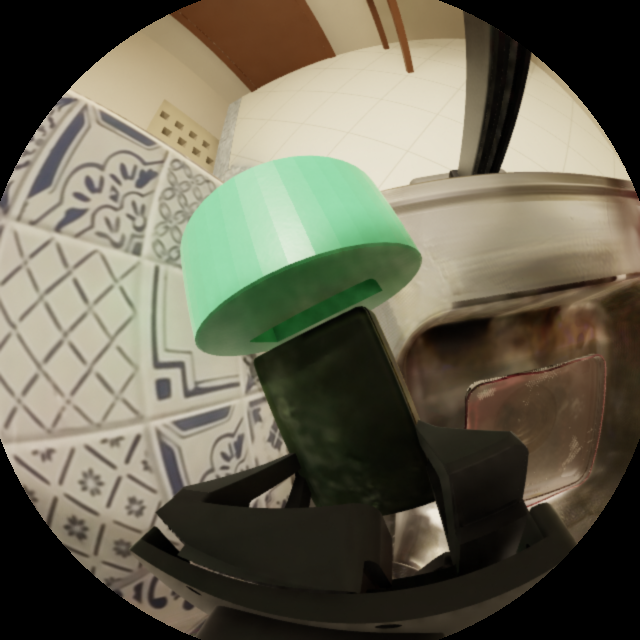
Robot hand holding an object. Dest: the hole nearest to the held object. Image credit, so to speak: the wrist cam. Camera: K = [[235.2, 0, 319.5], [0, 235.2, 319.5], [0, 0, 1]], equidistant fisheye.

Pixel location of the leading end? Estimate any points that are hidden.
[309, 333]
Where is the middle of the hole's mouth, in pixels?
[314, 315]
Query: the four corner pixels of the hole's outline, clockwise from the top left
[244, 342], [372, 275], [382, 290], [277, 342]
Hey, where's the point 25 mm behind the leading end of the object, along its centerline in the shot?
[327, 378]
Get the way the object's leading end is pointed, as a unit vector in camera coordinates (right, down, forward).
[-0.38, -0.90, 0.23]
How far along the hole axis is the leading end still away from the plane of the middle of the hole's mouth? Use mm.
7.6 mm
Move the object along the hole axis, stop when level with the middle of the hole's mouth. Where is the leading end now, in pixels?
[304, 320]
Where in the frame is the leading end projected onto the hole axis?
[320, 328]
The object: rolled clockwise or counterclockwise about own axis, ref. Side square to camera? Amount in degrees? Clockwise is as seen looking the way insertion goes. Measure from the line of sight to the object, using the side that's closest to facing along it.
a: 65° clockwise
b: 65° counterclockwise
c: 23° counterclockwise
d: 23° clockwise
c
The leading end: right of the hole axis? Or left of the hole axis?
Left
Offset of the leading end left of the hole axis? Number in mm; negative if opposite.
6.2
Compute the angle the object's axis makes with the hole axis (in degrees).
1
